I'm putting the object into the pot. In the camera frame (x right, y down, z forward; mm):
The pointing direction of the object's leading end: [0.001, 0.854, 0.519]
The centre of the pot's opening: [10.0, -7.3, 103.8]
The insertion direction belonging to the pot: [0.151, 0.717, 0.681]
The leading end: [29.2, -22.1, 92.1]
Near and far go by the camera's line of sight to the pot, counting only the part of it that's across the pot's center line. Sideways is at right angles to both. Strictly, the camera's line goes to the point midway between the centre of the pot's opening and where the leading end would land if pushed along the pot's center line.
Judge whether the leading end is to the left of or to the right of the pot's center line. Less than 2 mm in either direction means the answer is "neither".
Right
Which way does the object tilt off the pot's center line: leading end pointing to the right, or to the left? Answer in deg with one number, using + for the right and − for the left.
-6.8
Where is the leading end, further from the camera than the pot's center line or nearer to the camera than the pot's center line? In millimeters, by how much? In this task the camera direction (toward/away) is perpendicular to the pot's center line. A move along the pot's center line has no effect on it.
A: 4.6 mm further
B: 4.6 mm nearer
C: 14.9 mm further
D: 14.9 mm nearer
A
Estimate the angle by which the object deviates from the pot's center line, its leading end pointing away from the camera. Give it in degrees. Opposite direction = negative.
-13.3
